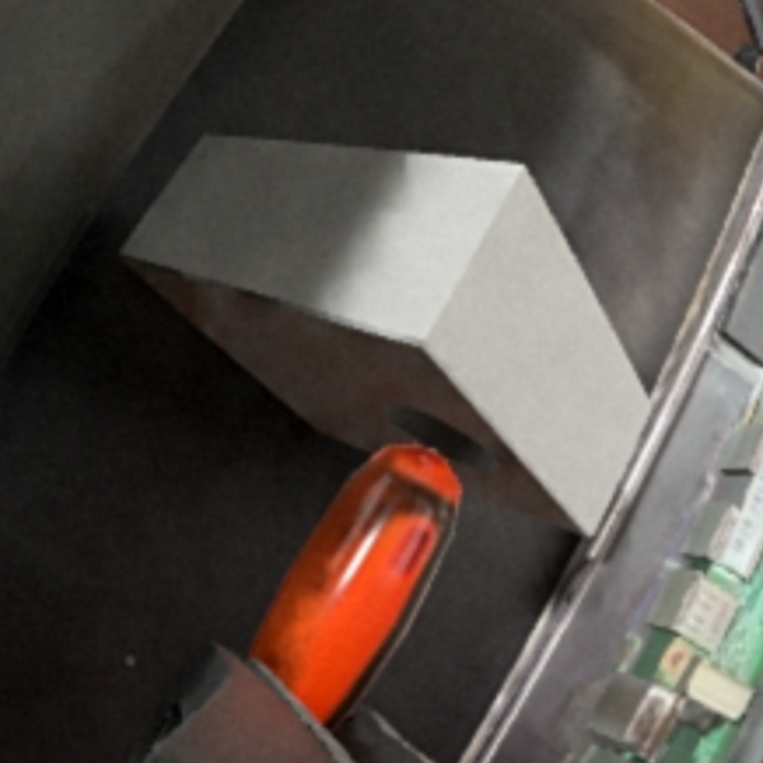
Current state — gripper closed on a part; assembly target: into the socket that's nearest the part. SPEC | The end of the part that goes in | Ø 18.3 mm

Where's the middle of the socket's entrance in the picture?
(440, 437)
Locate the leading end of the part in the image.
(430, 453)
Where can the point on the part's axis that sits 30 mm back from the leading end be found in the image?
(332, 627)
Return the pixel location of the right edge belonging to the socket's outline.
(499, 469)
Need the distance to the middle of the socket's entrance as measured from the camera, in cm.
13.0 cm
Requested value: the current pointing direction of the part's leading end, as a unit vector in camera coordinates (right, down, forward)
[0.48, -0.81, 0.33]
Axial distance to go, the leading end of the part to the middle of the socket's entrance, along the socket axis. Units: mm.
2.3 mm
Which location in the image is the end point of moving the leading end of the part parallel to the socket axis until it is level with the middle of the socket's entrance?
(438, 439)
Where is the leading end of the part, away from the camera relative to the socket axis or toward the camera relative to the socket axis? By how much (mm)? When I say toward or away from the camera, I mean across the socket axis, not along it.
Can't tell exactly from this view: somewhere between 5.0 mm toward and 5.0 mm away. A closer look or another angle would help.
